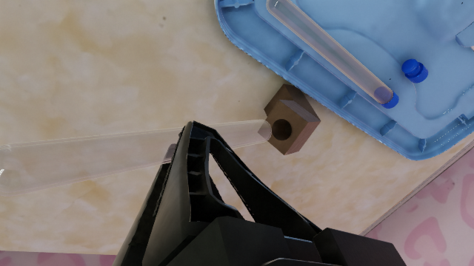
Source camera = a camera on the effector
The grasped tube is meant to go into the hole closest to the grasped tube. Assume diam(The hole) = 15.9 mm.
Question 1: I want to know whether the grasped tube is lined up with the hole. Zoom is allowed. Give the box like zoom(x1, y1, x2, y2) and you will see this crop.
zoom(210, 80, 310, 180)
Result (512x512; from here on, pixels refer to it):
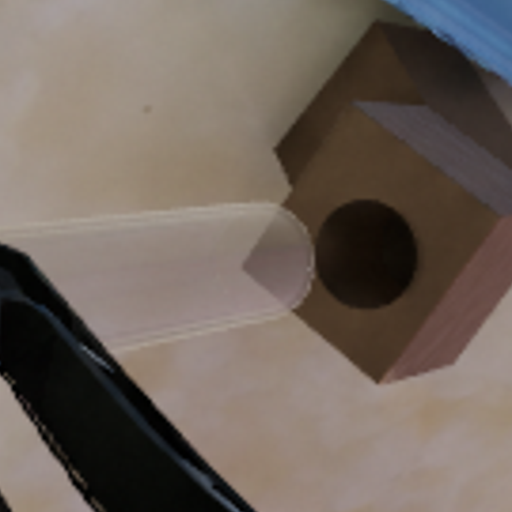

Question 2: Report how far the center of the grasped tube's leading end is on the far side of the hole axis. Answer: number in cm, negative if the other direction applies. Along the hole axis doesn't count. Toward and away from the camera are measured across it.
0.2

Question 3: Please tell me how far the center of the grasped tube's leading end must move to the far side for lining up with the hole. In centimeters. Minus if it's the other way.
-0.2

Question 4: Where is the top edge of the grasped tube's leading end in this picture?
(253, 202)

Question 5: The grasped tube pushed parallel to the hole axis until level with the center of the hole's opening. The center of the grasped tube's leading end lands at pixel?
(353, 250)

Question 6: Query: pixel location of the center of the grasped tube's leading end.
(261, 260)

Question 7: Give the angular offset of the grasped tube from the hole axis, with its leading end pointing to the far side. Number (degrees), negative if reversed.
-0.1

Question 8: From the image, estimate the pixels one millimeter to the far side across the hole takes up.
6.5

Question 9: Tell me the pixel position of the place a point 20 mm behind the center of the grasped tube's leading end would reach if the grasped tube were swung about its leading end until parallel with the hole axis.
(181, 269)

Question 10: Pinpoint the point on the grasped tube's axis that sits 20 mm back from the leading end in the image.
(182, 273)

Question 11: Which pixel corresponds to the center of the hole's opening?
(364, 254)
